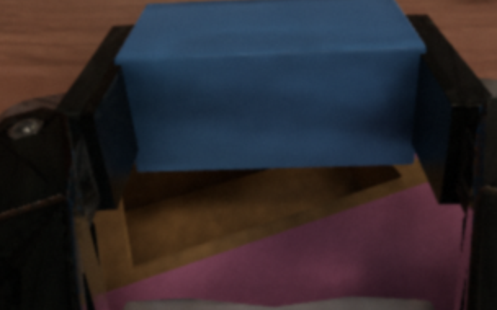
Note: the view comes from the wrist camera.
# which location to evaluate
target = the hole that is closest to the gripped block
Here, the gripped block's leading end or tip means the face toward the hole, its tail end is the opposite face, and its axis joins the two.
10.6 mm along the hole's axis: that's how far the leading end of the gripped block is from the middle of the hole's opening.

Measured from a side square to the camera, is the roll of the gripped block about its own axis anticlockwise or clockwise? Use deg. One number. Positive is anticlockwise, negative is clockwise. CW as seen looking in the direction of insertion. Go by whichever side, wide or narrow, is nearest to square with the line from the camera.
-0.8

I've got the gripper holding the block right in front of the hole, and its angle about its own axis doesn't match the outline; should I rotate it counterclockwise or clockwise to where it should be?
Rotate it 21.7° counterclockwise.

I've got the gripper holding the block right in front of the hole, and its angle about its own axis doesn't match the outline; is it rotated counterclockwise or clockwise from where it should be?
It's rotated 21.7° clockwise from where it should be.

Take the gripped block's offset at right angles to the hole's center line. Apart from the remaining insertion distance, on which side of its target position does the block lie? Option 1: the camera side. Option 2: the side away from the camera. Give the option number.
2

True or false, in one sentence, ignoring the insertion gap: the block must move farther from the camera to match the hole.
False, it must not move farther from the camera.
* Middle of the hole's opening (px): [252, 169]
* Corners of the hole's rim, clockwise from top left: [113, 163], [333, 104], [403, 176], [129, 268]
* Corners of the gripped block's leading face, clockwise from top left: [161, 99], [384, 91], [415, 166], [135, 173]
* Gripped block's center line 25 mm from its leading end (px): [267, 35]
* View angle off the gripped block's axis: 52.8°
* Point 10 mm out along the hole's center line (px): [250, 136]
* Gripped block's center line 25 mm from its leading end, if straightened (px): [268, 35]
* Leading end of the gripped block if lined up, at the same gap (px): [250, 134]
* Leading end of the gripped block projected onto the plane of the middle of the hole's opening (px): [273, 163]
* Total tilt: 0.5°
